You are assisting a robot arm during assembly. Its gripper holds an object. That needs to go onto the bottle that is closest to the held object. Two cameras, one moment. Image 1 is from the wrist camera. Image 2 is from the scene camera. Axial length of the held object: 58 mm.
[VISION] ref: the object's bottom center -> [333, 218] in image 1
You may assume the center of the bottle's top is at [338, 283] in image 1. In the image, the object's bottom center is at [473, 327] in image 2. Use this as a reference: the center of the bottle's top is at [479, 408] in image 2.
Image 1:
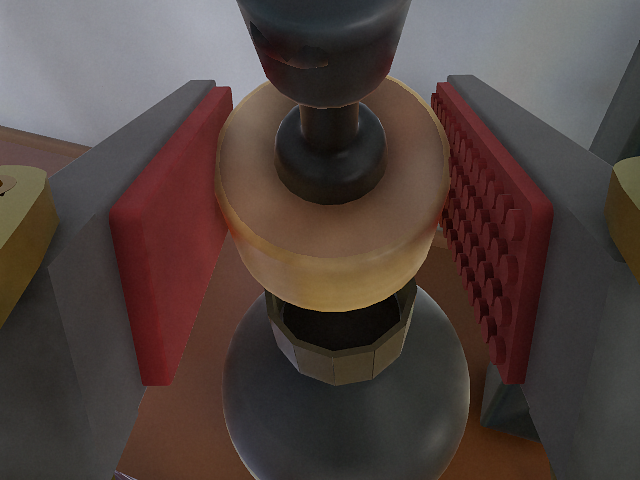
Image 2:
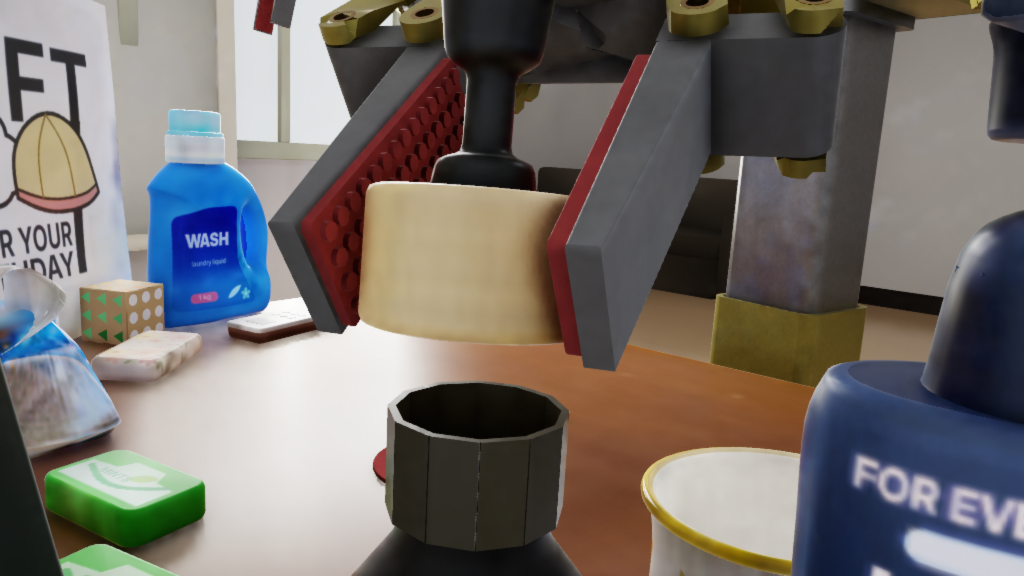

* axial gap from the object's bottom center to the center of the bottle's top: 15.8 mm
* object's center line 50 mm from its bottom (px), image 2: [496, 16]
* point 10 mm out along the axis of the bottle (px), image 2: [482, 352]
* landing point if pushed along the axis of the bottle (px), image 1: [335, 258]

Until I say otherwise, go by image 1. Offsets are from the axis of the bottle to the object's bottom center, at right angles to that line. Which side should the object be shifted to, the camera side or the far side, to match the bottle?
The camera side, 5.9 mm.

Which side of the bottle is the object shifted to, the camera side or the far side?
The far side, 5.9 mm.

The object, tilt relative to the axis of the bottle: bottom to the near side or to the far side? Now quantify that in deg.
far side, 6°

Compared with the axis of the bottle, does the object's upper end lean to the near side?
yes
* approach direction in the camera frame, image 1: [0.05, 0.51, 0.86]

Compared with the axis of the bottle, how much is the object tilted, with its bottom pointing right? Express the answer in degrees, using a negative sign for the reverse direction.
-1
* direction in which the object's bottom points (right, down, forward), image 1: [0.04, 0.41, 0.91]
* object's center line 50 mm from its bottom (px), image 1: [325, 15]

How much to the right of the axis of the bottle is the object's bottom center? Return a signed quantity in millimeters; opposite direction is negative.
-0.4
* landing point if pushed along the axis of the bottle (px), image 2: [468, 418]
